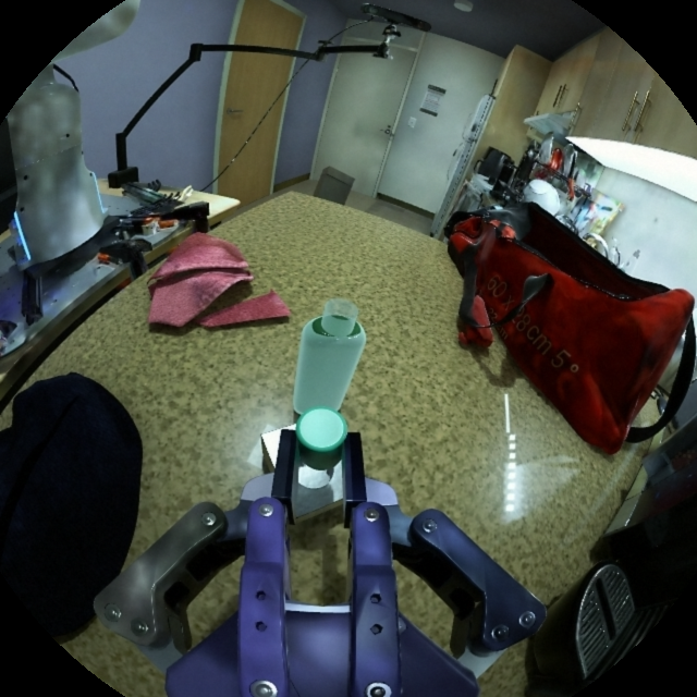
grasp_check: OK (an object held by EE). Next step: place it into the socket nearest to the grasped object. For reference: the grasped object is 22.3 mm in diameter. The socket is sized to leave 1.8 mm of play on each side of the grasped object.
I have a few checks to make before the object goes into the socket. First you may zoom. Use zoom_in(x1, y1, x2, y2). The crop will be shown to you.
zoom_in(270, 410, 380, 520)
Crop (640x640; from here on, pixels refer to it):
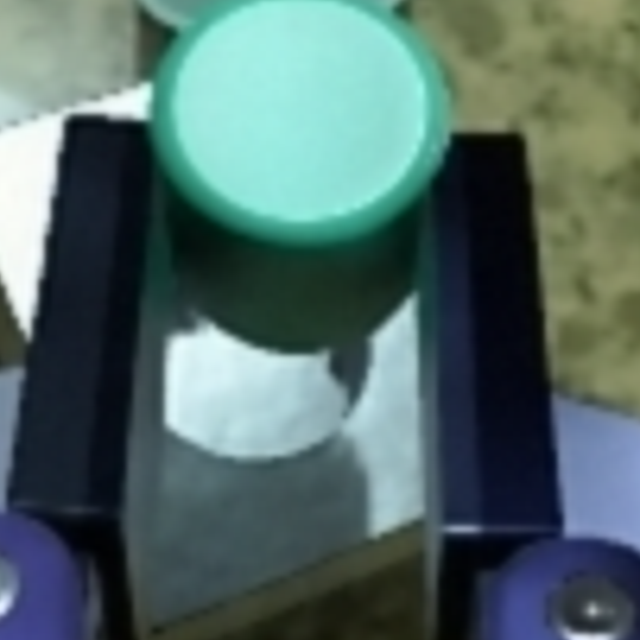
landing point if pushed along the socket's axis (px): (250, 355)
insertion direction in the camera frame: [-0.22, 0.66, 0.71]
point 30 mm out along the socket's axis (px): (289, 238)
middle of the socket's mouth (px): (249, 340)
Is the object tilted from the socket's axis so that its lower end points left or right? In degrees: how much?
right, 8°
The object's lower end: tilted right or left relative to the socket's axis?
right
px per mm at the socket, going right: 9.6
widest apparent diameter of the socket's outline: 249 px
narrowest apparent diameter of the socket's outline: 226 px
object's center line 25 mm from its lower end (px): (298, 107)
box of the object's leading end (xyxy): [167, 121, 426, 357]
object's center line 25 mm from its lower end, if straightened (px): (346, 111)
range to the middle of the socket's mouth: 17.8 cm
